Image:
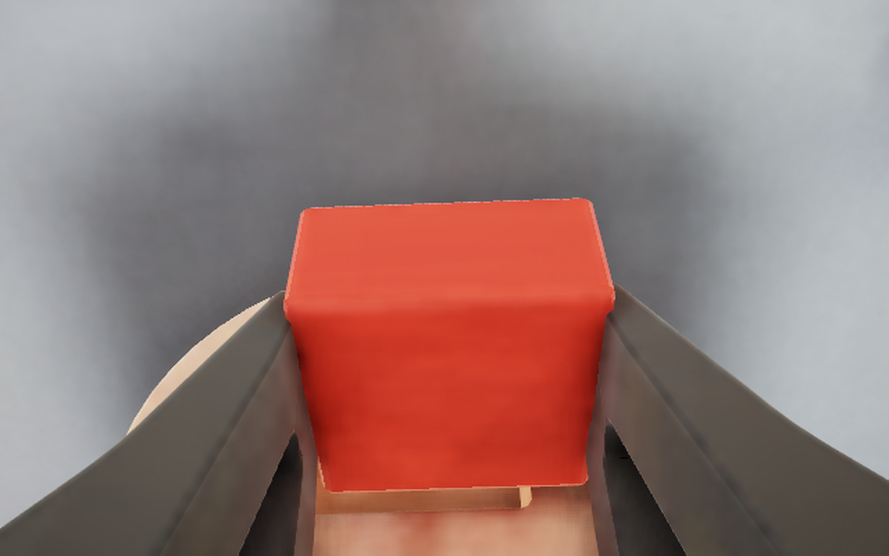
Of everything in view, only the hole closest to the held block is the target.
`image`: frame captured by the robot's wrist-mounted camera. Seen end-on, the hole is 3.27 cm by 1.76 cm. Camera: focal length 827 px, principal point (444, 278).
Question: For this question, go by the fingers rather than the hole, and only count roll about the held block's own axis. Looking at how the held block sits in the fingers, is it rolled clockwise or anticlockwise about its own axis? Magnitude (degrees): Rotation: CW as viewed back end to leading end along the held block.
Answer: Clockwise, 1 degree
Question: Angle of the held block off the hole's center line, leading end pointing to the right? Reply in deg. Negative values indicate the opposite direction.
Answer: -1
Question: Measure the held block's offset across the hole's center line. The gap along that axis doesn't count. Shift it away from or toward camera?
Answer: Away
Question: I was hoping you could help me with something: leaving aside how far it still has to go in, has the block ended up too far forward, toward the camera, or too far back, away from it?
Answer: forward
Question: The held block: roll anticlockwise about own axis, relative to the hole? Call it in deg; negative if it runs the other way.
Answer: 0
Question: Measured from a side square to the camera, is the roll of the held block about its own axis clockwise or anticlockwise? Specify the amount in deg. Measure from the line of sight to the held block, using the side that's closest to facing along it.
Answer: 0 degrees
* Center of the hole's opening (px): (397, 450)
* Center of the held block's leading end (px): (454, 440)
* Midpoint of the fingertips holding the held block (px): (447, 331)
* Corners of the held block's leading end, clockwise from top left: (334, 396), (572, 388), (590, 489), (323, 498)
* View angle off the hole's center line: 36 degrees
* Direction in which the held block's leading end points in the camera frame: [0.03, 0.75, 0.66]
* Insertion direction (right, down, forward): [0.04, 0.74, 0.67]
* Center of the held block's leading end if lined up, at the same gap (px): (393, 425)
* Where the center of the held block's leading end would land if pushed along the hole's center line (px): (456, 465)
